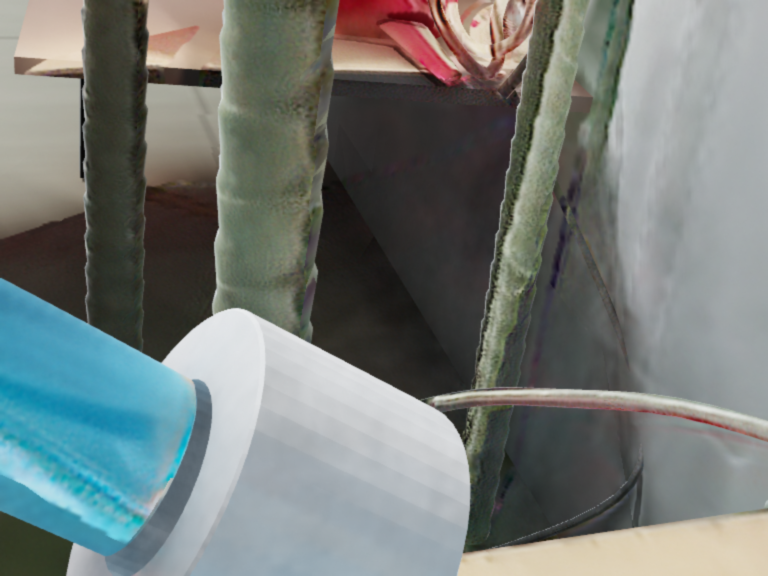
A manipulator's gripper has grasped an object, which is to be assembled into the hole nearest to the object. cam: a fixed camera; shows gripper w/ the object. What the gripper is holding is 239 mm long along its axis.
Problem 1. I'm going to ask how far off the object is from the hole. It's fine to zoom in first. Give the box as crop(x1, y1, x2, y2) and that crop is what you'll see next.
crop(0, 196, 380, 576)
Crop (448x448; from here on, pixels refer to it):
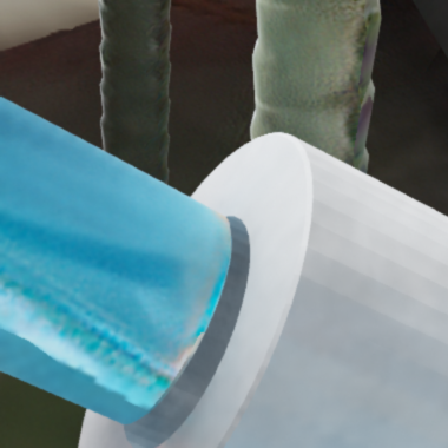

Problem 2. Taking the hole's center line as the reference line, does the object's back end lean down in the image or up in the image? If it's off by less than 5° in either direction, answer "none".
none

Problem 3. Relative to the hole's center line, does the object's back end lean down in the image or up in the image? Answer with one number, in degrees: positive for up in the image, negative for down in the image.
1

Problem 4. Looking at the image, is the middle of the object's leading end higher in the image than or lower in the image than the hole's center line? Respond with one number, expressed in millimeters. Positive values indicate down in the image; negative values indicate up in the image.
-1.2

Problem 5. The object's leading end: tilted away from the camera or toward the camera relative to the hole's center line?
Toward

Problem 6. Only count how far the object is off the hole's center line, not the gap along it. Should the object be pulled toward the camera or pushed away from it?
pulled
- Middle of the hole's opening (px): [184, 329]
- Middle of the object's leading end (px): [179, 318]
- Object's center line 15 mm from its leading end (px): [95, 279]
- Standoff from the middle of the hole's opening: 1.2 mm
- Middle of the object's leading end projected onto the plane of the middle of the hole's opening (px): [185, 321]
